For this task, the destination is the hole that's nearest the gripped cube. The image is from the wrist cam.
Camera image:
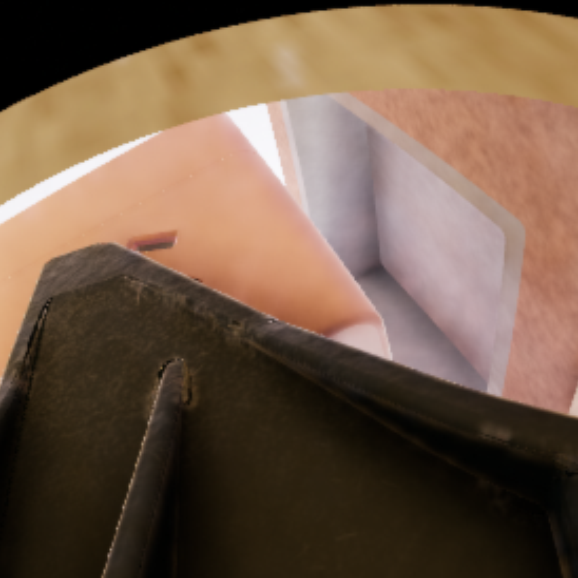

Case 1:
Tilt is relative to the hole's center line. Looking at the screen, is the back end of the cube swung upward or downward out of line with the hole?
downward
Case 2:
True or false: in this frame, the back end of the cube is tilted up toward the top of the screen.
False
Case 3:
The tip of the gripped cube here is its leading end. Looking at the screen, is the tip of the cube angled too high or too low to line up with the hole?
Too high
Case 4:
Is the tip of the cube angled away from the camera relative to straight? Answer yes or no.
no
